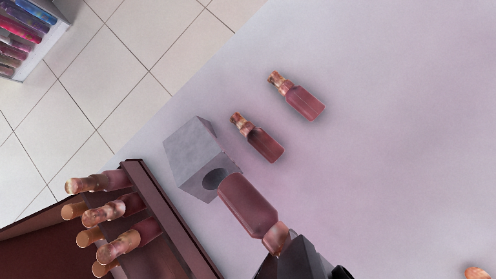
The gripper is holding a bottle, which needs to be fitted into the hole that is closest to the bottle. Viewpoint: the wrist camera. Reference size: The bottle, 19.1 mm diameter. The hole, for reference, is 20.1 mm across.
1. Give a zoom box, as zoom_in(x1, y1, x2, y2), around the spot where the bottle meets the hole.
zoom_in(170, 109, 340, 279)
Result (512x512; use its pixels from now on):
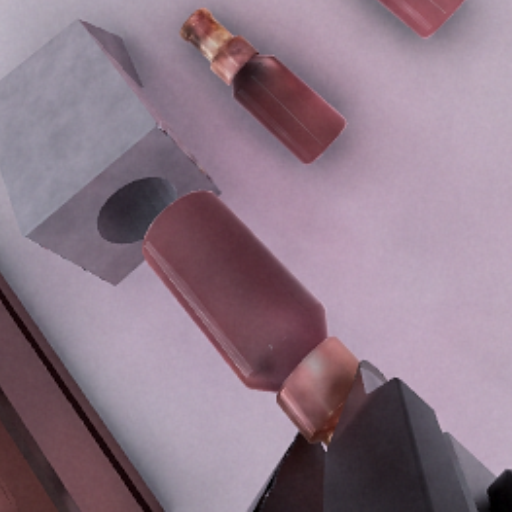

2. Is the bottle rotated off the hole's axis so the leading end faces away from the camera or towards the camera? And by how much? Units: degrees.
12 degrees towards

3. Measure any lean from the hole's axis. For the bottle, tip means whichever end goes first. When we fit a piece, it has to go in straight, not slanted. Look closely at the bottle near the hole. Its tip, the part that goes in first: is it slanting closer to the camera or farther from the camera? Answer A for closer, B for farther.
A

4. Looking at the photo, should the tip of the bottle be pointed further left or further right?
It should be pointed further right.

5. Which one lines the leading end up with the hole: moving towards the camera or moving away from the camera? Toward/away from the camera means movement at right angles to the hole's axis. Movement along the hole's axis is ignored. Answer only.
Away

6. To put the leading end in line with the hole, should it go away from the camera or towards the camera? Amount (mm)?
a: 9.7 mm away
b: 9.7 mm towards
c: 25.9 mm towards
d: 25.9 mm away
a

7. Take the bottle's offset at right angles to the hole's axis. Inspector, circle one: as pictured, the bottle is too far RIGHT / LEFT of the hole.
Right

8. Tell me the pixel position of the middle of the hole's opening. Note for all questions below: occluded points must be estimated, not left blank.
(138, 211)

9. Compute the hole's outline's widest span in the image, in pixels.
88

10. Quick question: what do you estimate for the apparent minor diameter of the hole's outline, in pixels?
56

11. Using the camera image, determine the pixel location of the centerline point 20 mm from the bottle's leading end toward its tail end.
(242, 295)

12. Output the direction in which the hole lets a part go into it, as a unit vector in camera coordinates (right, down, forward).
[-0.52, -0.50, 0.70]

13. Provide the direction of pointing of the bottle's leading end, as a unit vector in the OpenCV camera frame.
[-0.66, -0.56, 0.51]

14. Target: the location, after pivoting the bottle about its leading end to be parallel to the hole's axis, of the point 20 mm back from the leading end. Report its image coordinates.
(226, 297)

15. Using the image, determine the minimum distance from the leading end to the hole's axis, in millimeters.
11.3
